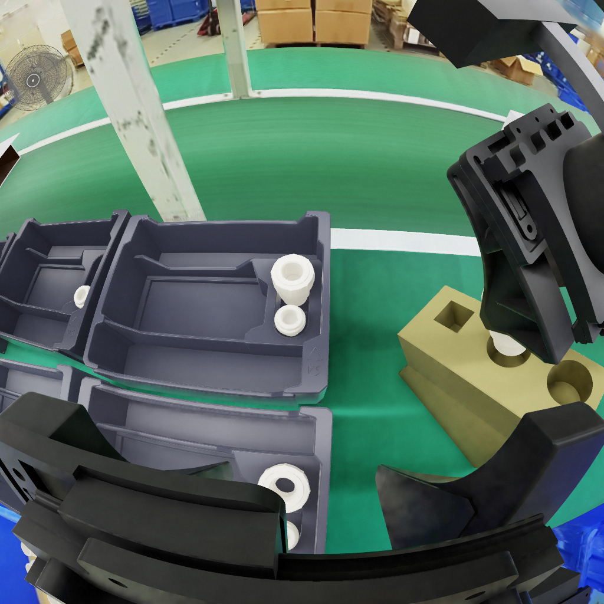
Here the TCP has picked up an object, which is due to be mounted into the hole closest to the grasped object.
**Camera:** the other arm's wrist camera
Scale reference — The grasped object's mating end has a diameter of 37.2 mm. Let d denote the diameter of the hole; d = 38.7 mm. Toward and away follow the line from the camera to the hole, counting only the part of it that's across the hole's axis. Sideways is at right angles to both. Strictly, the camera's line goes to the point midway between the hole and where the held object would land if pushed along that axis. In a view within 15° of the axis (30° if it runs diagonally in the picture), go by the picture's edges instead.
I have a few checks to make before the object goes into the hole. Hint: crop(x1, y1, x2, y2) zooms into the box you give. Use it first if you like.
crop(460, 290, 560, 390)
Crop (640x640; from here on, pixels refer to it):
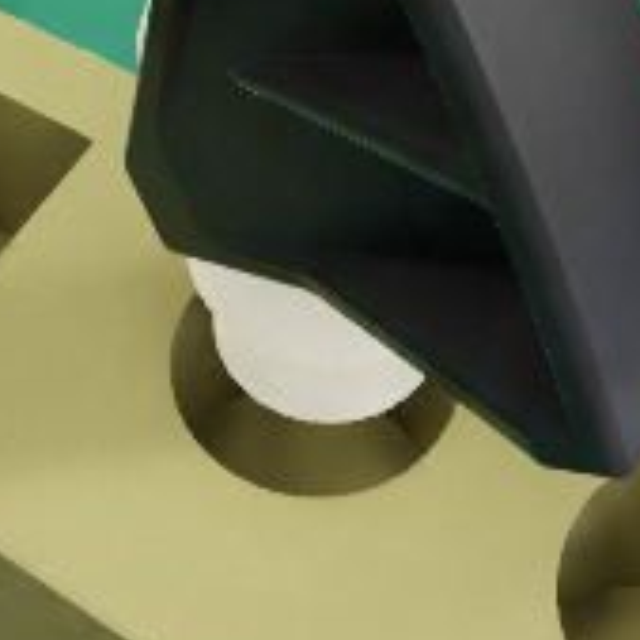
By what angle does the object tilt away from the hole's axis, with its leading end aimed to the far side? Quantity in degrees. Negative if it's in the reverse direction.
-1.0
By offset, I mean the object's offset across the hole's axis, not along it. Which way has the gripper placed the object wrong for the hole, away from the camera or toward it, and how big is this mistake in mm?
Away from the camera, 3.3 mm.
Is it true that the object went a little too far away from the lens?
Yes
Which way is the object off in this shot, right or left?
It's off to the right.
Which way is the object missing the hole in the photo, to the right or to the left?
It's missing it to the right.
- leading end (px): (328, 323)
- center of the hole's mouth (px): (316, 361)
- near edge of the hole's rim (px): (298, 496)
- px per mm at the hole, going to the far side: 6.8
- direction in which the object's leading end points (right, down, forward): [0.45, 0.69, 0.58]
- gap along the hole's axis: 3.6 mm
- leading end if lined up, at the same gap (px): (318, 344)
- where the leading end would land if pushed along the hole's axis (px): (326, 340)
